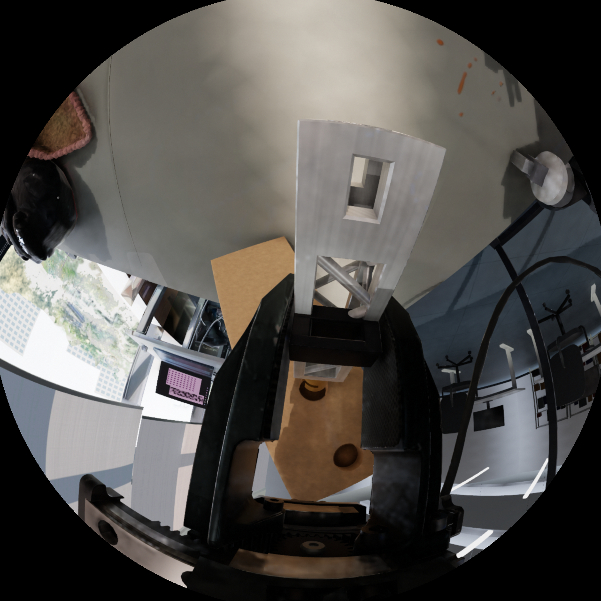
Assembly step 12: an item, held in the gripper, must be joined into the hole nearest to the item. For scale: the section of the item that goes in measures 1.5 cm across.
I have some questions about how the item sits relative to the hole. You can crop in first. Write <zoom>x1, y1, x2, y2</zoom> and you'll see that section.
<zoom>260, 330, 360, 430</zoom>
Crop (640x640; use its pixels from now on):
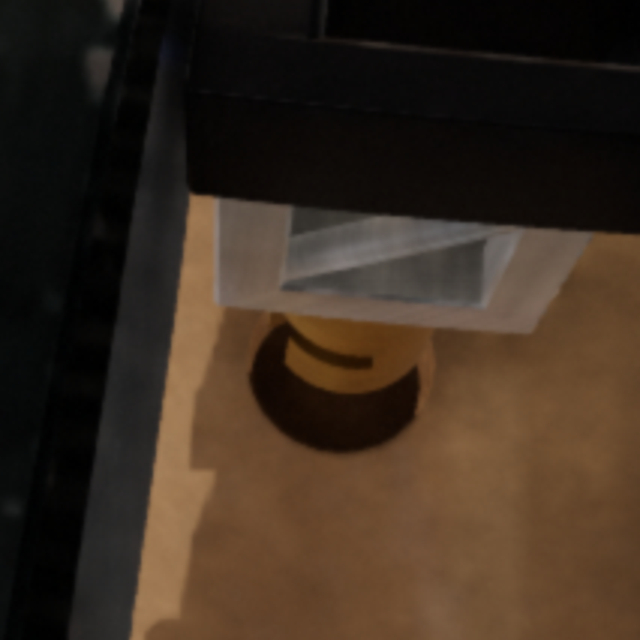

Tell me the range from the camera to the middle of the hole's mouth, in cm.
13.8 cm

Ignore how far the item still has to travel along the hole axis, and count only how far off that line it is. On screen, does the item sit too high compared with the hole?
Yes

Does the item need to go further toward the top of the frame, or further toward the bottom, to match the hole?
Further toward the bottom

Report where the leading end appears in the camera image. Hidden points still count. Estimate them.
x=349, y=318

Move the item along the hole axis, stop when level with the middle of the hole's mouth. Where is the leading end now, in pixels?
x=342, y=342

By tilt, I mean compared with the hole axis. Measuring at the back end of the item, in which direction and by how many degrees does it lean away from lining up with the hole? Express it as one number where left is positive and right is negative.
-2°

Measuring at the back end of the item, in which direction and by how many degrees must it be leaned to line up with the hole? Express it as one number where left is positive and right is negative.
+2°

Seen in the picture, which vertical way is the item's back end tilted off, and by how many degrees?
Up, 7°

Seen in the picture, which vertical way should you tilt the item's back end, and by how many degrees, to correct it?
Down, 7°

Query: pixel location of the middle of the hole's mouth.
x=341, y=362

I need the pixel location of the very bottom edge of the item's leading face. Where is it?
x=351, y=396

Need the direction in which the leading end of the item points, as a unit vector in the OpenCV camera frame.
[-0.03, 0.65, 0.76]
